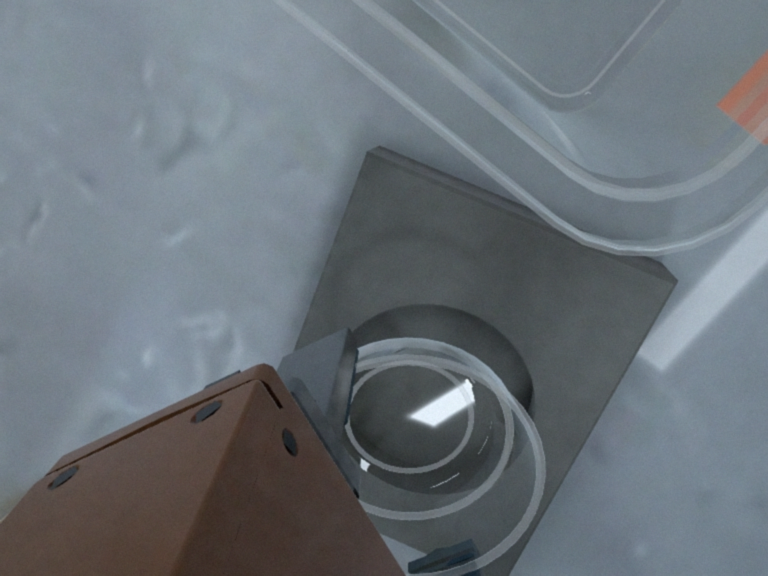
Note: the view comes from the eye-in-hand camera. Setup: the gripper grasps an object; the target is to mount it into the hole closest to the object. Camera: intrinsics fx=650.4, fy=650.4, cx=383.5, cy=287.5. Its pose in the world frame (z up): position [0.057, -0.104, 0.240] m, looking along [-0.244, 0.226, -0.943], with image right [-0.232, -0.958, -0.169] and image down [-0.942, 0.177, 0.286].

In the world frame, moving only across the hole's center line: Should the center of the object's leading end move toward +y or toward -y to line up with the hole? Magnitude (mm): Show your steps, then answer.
Move to the right ≈ 5.6 mm, along [-0.43, -0.90, 0.00]
Move away from the viewer ≈ -1.9 mm, along [-0.90, 0.43, 0.00]
y: 5.6 × -0.9 + -1.9 × 0.43 = -5.9 mm
Answer: 5.9 mm -y

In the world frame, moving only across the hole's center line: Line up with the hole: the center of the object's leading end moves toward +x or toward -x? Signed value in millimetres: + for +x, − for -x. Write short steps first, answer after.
Move to the right ≈ 5.6 mm, along [-0.43, -0.90, 0.00]
Move away from the viewer ≈ -1.9 mm, along [-0.90, 0.43, 0.00]
x: 5.6 × -0.43 + -1.9 × -0.9 = -0.7 mm
Answer: -0.7

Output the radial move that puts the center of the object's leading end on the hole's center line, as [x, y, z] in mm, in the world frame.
[-0.7, -5.9, 0.0]

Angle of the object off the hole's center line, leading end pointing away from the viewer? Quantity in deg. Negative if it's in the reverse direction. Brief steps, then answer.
Leading end at (408, 416)
30 mm back along its center line: (408, 467)
If it were straight, that would be at (395, 461)
The difference has a component of 2.9 px away from the viewer
At about 2.78 px/mm, that's 2.9 / 2.78 = 1.0 mm
Its rear end leans asin(1.0 / 30) = 2° that way, so its leading end points toward the viewer
Answer: -2

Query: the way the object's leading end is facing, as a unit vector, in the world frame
[0.09, 0.11, -0.99]

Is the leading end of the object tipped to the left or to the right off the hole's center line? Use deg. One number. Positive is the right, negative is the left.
-8

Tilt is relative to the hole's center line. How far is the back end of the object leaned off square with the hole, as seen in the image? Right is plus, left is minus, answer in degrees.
8°

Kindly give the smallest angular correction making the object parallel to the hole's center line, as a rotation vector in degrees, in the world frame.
[-6, 5, 0]

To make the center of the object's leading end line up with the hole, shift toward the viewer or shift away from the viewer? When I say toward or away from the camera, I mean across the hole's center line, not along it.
Toward

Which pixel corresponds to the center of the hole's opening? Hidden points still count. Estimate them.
(428, 403)

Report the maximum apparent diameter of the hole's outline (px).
210

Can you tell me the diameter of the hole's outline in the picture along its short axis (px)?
187

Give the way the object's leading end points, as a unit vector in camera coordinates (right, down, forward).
[0.04, -0.35, 0.94]

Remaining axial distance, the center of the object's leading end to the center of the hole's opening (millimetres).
9.5 mm

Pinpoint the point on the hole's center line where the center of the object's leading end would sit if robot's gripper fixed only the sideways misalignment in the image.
(425, 415)

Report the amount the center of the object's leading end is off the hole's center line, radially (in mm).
5.9
